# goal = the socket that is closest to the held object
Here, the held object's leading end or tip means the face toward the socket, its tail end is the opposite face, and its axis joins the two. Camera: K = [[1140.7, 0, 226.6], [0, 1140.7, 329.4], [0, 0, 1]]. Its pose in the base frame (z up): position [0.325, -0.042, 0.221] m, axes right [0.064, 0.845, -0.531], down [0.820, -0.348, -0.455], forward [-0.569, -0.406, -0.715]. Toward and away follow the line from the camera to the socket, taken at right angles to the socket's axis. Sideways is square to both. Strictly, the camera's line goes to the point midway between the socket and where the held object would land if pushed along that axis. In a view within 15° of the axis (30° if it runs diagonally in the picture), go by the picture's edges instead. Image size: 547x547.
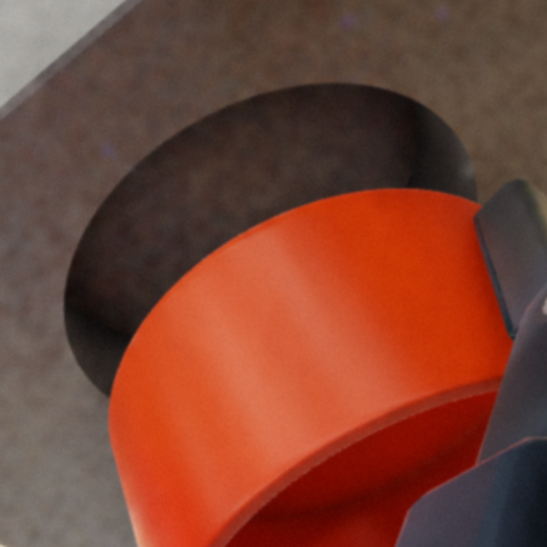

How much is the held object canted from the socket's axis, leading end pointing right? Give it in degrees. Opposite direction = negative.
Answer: 1
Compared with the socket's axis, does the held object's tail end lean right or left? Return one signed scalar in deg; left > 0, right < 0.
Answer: 1
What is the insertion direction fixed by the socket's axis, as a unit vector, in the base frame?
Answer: [-0.95, -0.31, 0.00]
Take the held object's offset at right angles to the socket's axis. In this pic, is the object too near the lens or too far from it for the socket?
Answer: Too far
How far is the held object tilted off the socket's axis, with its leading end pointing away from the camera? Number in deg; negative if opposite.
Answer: 1
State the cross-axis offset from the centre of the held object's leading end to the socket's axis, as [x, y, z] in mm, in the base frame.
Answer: [-0.2, 0.5, 0.8]
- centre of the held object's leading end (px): [326, 366]
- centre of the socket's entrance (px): [278, 274]
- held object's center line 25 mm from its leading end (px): [403, 513]
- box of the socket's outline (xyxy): [64, 82, 476, 425]
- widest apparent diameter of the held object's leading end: 453 px
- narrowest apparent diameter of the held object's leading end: 288 px
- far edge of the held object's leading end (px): [386, 475]
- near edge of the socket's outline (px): [194, 121]
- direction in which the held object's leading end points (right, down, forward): [-0.30, -0.67, 0.68]
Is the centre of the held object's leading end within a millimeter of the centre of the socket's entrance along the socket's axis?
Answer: no
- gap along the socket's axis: 18 mm
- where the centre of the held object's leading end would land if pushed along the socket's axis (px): [278, 279]
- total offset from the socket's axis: 1 mm
